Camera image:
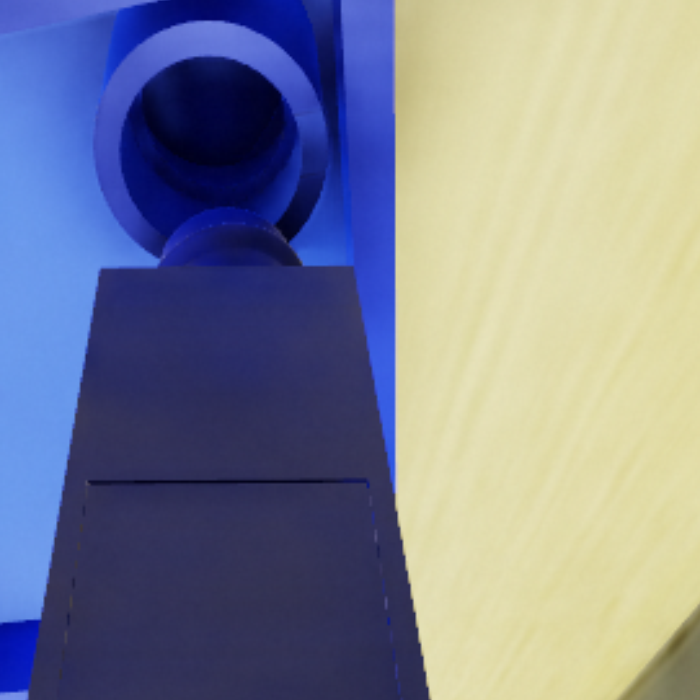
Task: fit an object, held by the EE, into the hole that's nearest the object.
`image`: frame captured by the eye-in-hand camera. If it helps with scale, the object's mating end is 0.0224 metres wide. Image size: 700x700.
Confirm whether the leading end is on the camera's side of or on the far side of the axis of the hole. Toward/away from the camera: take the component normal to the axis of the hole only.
far side

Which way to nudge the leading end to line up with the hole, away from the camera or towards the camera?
towards

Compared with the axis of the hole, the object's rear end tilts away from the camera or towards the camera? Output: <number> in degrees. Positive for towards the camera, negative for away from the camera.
3

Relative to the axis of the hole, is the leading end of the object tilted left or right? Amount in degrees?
0 degrees
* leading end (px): (226, 276)
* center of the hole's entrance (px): (210, 162)
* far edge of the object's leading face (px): (224, 339)
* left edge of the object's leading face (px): (157, 274)
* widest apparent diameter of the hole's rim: 195 px
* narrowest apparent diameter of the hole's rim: 182 px
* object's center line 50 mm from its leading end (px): (227, 512)
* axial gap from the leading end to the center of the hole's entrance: 2.9 mm
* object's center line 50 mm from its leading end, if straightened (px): (223, 530)
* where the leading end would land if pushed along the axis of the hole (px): (226, 265)
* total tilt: 3 degrees
